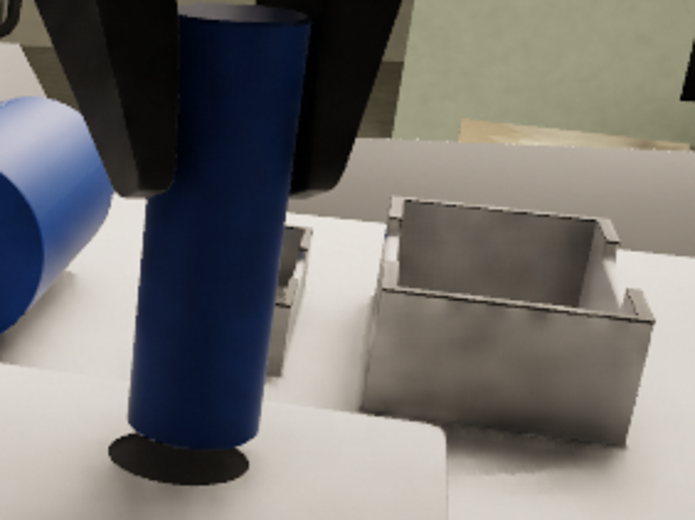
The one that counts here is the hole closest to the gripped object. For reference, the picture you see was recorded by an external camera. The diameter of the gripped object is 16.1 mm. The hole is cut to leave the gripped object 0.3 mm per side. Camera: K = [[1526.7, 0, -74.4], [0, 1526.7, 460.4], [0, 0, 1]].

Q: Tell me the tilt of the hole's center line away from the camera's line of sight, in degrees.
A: 68°

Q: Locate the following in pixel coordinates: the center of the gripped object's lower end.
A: (192,426)

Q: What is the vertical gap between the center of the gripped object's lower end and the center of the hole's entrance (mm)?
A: 3 mm

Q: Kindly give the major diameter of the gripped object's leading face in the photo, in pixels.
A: 133 px

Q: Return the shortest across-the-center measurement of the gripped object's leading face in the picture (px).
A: 48 px

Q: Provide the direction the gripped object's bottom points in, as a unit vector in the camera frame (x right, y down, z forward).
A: [-0.03, 0.92, 0.40]

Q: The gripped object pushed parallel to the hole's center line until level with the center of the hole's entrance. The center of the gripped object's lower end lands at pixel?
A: (189,446)

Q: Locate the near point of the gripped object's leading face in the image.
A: (189,451)

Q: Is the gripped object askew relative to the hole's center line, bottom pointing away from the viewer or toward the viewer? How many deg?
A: 0°

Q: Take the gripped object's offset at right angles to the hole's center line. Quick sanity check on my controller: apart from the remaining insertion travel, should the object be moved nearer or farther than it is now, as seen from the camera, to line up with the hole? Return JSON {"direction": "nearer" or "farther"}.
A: {"direction": "nearer"}

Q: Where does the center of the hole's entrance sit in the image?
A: (178,456)

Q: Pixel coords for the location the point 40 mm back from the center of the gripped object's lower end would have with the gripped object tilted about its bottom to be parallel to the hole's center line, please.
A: (232,96)

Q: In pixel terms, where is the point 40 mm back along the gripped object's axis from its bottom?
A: (227,96)
